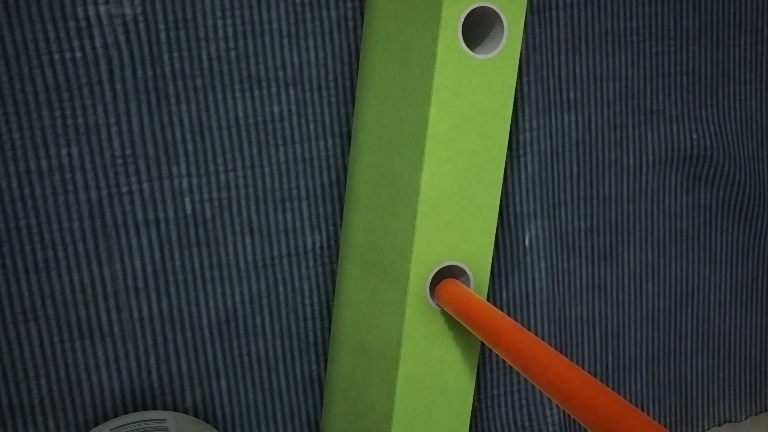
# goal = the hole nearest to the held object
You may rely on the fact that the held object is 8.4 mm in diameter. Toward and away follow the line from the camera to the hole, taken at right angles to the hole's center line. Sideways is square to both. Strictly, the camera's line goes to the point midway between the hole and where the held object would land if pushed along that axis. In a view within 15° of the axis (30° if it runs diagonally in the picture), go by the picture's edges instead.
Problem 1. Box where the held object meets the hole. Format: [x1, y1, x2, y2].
[410, 220, 530, 340]
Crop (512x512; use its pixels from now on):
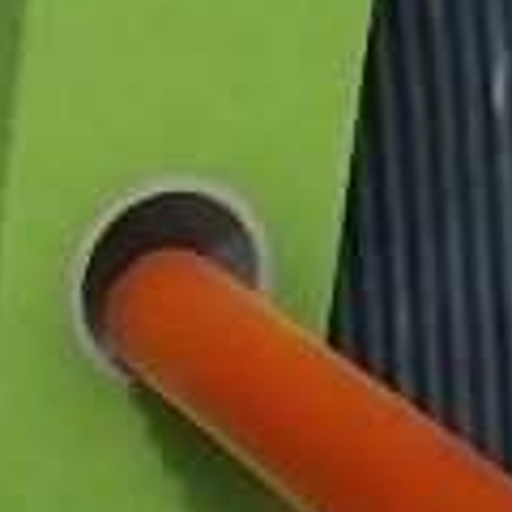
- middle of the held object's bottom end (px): [164, 310]
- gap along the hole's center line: 1 mm

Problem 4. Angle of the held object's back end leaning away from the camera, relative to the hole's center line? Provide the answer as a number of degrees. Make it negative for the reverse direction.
-4

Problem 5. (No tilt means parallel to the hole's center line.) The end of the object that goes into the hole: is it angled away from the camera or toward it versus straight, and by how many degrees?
Away from the camera, 4°
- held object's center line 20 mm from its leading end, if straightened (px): [311, 401]

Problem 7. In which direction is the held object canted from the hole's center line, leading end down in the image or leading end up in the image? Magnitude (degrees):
3° up

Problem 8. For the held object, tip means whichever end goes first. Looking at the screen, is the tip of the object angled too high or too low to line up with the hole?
Too high
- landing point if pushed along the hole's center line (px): [157, 305]
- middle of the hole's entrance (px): [171, 285]
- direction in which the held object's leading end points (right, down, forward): [-0.28, -0.19, 0.94]
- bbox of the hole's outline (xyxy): [82, 190, 258, 379]
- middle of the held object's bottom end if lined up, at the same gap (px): [178, 289]
